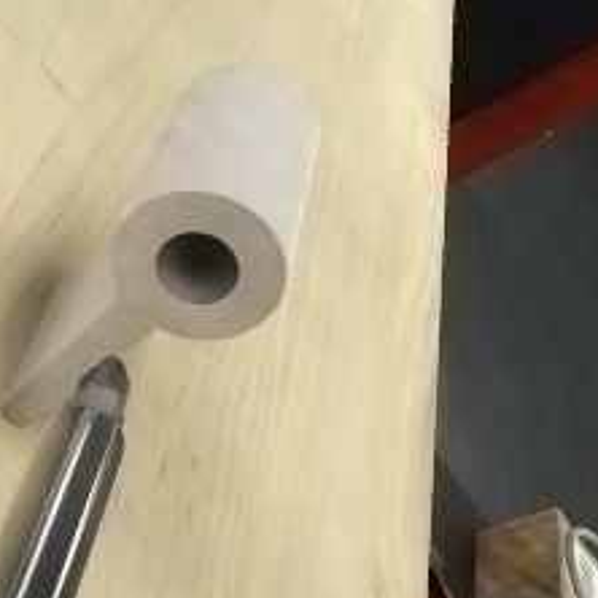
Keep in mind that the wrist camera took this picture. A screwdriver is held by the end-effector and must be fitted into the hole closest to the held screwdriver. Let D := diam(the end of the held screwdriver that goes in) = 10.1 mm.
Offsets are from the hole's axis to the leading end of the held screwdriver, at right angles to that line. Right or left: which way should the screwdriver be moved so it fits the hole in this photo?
right
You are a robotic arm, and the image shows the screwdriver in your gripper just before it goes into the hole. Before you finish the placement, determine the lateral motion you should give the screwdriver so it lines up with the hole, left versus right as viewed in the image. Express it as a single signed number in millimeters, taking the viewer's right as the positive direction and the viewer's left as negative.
+6.3 mm
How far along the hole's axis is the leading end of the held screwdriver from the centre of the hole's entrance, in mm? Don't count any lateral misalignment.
27.8 mm
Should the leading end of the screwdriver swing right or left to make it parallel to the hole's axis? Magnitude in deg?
0°
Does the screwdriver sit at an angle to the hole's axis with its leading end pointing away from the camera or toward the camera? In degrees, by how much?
0°
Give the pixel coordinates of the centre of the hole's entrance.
(196, 269)
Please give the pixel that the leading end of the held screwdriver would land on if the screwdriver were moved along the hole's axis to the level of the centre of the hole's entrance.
(157, 252)
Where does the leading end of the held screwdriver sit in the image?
(113, 362)
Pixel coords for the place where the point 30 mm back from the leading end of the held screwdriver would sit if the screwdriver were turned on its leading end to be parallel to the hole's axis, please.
(50, 523)
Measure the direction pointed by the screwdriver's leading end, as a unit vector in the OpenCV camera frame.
[0.29, -0.59, 0.75]
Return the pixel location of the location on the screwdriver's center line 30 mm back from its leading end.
(51, 523)
